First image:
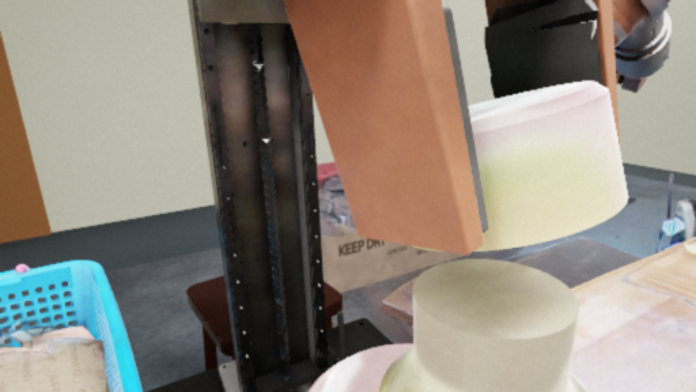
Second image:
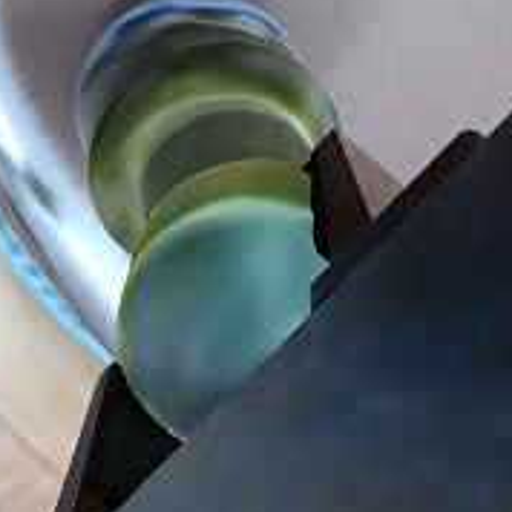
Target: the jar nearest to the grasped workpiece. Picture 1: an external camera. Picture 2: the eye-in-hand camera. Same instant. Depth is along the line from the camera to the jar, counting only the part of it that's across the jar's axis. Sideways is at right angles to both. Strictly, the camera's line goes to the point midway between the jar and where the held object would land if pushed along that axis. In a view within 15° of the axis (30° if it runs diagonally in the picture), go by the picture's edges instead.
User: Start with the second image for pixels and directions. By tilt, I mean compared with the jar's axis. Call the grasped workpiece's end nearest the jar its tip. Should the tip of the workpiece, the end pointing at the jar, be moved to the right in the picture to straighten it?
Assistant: No
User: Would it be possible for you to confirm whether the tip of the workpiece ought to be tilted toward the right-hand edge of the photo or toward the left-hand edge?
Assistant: It ought to be tilted toward the left-hand edge.
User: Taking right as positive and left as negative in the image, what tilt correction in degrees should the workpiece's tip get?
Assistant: -12.0°
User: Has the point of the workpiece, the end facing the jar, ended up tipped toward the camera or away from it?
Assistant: Away from it
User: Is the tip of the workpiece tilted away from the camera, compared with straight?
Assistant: Yes
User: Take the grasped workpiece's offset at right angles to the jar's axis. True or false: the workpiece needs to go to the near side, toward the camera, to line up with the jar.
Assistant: True
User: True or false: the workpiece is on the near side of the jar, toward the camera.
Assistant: False
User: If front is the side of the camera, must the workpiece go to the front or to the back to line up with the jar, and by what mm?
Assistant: To the front, 1.7 mm.
